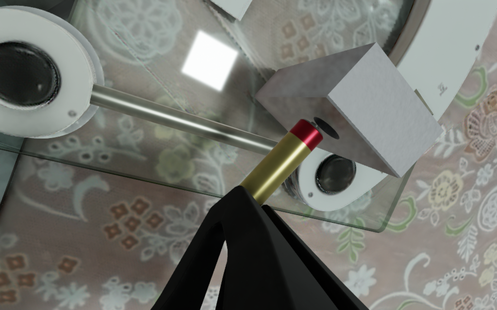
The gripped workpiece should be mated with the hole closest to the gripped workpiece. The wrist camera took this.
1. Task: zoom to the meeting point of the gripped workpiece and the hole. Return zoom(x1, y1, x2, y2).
zoom(220, 70, 360, 210)
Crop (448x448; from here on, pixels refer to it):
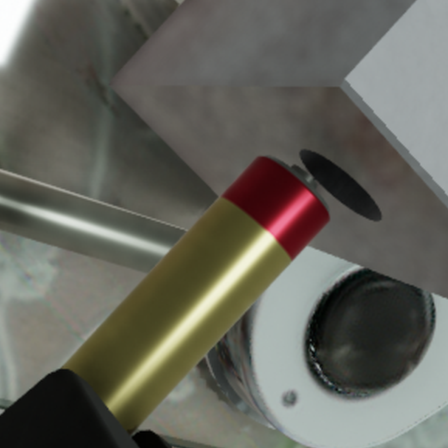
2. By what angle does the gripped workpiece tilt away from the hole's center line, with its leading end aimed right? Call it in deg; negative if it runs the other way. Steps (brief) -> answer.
Leading end at (304,175)
30 mm back along its center line: (112,383)
If it were straight, that would be at (113,385)
The difference has a component of 1.8 px left
At about 9.5 px/mm, that's 1.8 / 9.5 = 0.2 mm
Its tail end leans asin(0.2 / 30) = 0° that way
So: 0
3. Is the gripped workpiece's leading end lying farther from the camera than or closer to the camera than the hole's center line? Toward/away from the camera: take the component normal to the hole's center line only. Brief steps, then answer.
Leading end at (304,175), hole at (340,185)
Gap along the axis ≈ 2.8 mm
Pushed straight in, it lands at (322,156)
Its miss has a component of 11.0 px closer to the camera
Scale that way ≈ 2.38 px/mm
Offset = 11.0 / 2.38 = 4.6 mm
So: closer
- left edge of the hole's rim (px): (300,151)
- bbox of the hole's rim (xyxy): [299, 149, 381, 221]
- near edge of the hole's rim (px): (350,175)
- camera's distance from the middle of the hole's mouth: 10.7 cm
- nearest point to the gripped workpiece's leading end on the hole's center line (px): (322,204)
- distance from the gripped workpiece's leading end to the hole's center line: 5.8 mm
